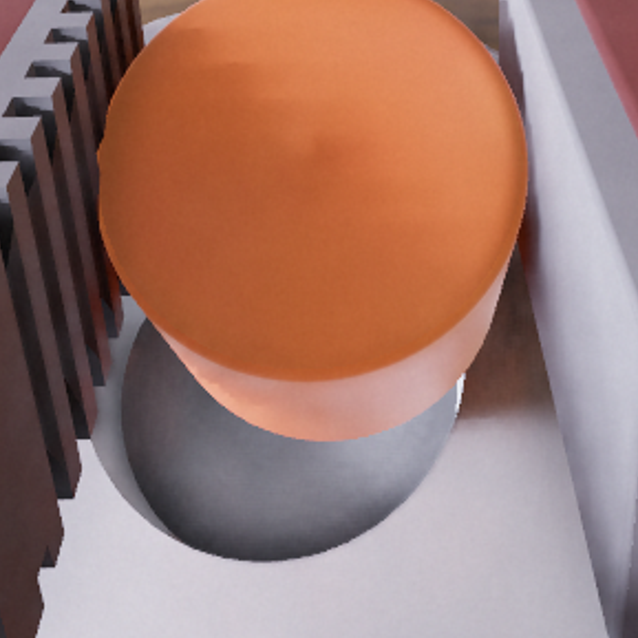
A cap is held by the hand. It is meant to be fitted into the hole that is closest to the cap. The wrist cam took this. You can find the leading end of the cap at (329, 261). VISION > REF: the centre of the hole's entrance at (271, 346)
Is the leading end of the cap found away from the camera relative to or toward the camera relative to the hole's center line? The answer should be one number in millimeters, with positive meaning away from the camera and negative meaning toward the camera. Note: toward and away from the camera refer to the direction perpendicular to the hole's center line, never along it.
3.9
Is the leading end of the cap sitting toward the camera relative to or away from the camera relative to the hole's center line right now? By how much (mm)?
Away, 3.9 mm
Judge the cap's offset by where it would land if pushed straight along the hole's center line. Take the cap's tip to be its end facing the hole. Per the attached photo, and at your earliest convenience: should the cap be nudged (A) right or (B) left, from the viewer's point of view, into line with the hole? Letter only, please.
B
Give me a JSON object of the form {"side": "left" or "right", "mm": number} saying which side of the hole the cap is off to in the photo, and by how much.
{"side": "right", "mm": 6.3}
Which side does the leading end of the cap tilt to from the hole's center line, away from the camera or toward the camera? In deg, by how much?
Away, 3 degrees
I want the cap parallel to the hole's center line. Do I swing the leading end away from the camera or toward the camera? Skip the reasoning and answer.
Toward
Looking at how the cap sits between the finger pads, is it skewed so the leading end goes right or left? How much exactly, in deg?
0 degrees
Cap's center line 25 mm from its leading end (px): (308, 146)
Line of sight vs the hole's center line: 16 degrees
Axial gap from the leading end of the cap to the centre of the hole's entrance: 4.6 mm
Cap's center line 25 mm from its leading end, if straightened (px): (305, 126)
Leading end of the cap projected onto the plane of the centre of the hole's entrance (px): (332, 278)
